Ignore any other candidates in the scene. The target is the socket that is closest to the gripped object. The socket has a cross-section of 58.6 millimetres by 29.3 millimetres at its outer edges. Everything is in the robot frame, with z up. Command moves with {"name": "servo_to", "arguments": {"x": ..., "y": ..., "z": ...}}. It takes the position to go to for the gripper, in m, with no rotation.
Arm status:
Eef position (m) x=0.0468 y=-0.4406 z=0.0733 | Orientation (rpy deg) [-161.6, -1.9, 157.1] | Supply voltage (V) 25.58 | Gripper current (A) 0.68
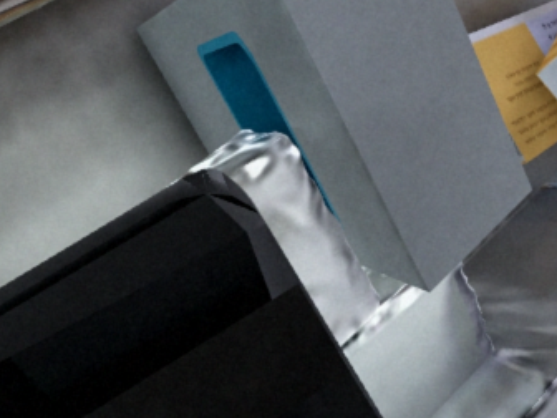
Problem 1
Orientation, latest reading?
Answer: [-161.6, -1.9, 157.1]
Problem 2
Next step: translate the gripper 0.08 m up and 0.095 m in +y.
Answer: {"name": "servo_to", "arguments": {"x": 0.0468, "y": -0.3456, "z": 0.1533}}
